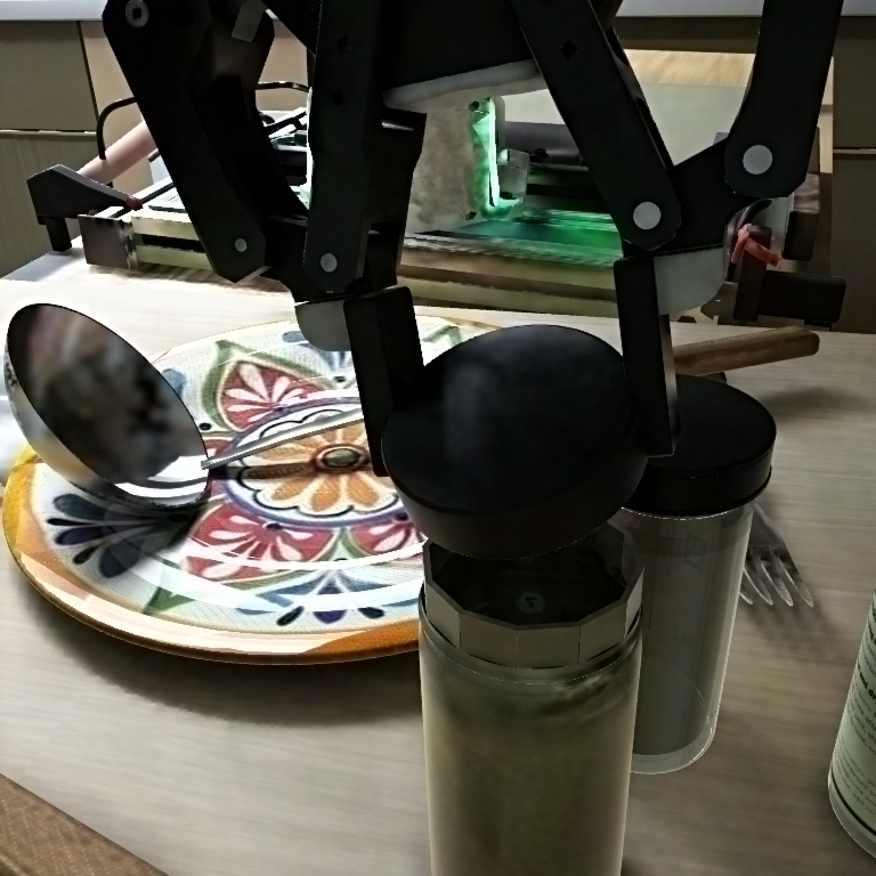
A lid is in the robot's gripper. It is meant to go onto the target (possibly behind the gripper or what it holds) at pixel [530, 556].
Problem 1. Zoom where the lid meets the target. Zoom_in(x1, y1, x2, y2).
zoom_in(290, 360, 670, 740)
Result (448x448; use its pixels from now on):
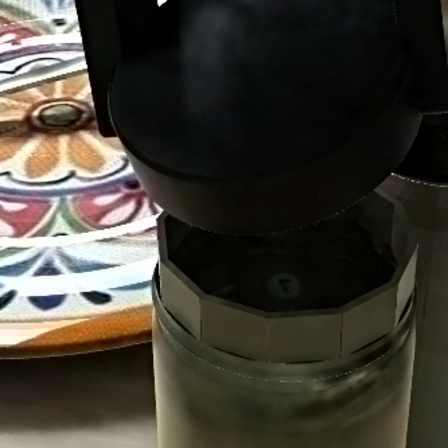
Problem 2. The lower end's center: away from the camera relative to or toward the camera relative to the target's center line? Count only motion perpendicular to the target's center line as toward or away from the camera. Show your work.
Lower end at [272, 113], target at [284, 230]
Gap along the axis ≈ 19.1 mm
Pushed straight on, it lands at [271, 204]
Its miss has a component of 26.1 px away from the camera
Scale that way ≈ 3.44 px/mm
Offset = 26.1 / 3.44 = 7.6 mm
So: away
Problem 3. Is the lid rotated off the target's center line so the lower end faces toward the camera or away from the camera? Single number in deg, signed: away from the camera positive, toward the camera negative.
16
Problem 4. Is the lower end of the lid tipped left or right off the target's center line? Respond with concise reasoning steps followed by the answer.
Lower end at [272, 113]
10 mm back along its center line: [258, 72]
If it were straight, that would be at [273, 61]
The difference has a component of 14.9 px left
At about 6.1 px/mm, that's 14.9 / 6.1 = 2.4 mm
Its back end leans asin(2.4 / 10) = 14° that way, so its lower end points right
So: right
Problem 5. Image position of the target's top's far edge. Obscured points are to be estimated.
[285, 158]
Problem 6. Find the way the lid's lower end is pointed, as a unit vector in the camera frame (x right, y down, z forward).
[0.30, 0.67, 0.68]
